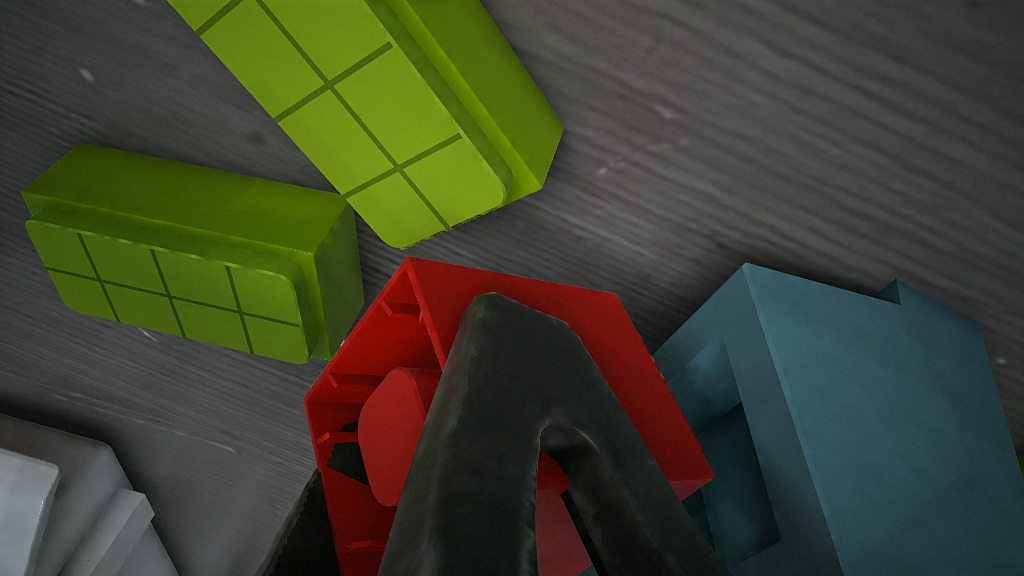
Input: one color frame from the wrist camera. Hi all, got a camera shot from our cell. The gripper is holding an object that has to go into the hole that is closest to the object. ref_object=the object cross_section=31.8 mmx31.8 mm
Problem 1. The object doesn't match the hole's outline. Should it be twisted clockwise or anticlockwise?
clockwise
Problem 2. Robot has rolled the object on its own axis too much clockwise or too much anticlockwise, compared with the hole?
anticlockwise
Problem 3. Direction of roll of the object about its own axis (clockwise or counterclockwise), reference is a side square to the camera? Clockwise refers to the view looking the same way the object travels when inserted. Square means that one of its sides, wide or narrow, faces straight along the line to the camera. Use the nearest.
Counterclockwise
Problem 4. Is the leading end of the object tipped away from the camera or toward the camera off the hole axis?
Away
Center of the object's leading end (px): (615, 435)
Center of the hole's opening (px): (683, 474)
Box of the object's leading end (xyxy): [537, 318, 715, 552]
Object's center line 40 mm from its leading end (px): (402, 436)
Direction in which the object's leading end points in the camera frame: [0.76, 0.13, 0.64]
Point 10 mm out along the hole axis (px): (631, 466)
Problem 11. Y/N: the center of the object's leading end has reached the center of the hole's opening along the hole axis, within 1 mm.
No
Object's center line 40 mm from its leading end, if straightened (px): (369, 394)
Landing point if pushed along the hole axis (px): (685, 446)
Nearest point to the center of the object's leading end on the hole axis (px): (613, 464)
